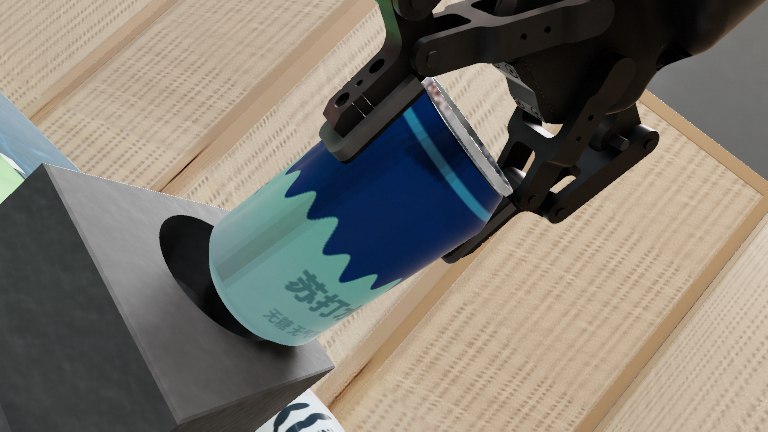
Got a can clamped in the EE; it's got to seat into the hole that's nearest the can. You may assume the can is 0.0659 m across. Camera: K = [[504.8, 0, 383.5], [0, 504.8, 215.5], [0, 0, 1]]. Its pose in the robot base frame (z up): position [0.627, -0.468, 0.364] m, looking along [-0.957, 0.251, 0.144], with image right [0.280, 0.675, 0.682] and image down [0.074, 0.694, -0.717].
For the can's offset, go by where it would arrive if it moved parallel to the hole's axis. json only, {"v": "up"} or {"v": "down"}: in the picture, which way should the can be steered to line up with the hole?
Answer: {"v": "up"}

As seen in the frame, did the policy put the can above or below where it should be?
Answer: Below

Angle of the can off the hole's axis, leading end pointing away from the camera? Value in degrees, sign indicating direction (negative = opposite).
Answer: 8

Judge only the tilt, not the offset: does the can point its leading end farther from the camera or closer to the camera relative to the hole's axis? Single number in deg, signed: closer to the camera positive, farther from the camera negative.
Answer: -8

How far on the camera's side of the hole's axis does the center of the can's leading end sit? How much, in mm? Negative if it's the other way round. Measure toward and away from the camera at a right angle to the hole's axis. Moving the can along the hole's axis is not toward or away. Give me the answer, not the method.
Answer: -2

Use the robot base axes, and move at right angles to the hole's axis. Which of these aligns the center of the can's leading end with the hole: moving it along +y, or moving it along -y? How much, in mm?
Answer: -y, 13 mm

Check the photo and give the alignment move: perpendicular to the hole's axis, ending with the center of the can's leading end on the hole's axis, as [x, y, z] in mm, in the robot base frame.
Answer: [0.0, -13.0, 0.5]

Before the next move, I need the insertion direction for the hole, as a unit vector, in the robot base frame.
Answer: [-0.31, -0.03, -0.95]
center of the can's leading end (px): (256, 286)
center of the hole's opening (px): (225, 275)
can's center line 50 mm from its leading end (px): (342, 225)
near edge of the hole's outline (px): (191, 300)
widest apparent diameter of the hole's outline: 159 px
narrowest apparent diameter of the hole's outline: 73 px
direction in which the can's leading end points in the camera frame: [-0.79, 0.55, 0.28]
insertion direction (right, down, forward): [-0.76, 0.64, 0.15]
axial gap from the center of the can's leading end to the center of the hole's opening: 6 mm
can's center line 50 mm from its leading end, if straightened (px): (340, 215)
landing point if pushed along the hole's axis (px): (246, 295)
